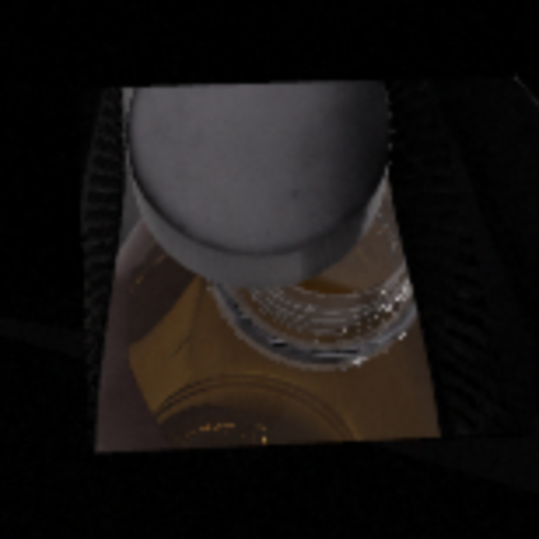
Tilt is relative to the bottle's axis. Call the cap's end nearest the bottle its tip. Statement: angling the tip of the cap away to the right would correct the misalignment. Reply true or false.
false

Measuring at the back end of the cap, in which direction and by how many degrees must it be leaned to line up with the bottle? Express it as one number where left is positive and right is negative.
-4°

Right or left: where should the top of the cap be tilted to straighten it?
right

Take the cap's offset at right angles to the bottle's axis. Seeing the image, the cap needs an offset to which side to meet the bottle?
The right

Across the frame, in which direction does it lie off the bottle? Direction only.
left

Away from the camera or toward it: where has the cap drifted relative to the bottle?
Away from it

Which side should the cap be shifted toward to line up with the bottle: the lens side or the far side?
the lens side
